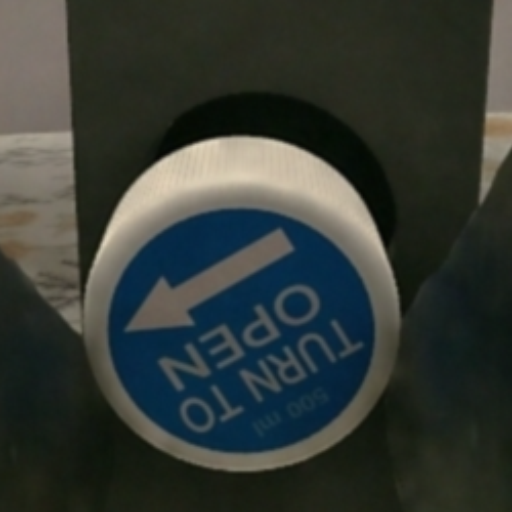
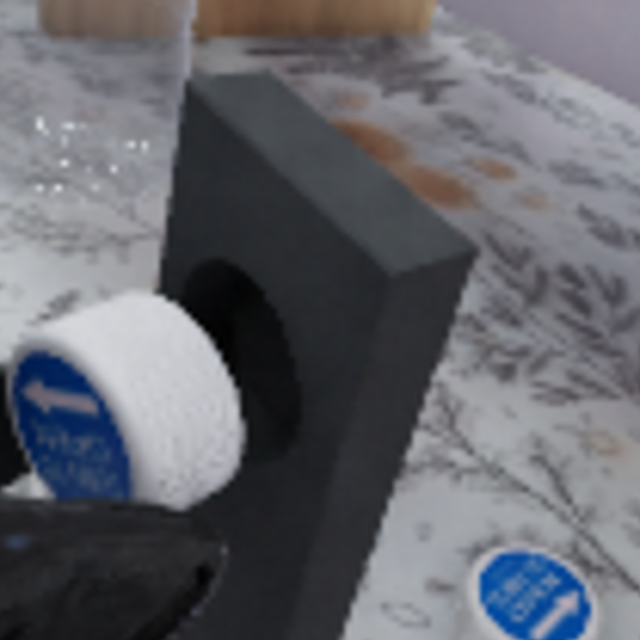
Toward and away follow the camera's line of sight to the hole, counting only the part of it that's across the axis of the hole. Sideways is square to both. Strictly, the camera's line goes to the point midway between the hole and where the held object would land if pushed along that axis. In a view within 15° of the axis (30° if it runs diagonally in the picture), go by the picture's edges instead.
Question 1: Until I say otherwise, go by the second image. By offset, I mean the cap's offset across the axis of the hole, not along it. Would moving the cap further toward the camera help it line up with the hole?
Yes
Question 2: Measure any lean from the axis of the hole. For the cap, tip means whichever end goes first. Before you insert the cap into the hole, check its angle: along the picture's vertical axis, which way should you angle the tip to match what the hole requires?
Down
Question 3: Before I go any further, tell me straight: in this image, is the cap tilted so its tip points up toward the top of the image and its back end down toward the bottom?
Yes
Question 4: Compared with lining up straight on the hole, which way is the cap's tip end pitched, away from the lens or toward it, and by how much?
Away from the lens, 7°
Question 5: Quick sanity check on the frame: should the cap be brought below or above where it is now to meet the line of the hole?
Above
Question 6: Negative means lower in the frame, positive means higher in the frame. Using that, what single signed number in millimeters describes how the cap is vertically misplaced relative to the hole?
-1 mm
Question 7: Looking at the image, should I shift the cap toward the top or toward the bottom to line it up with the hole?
Shift it toward the top of the image.
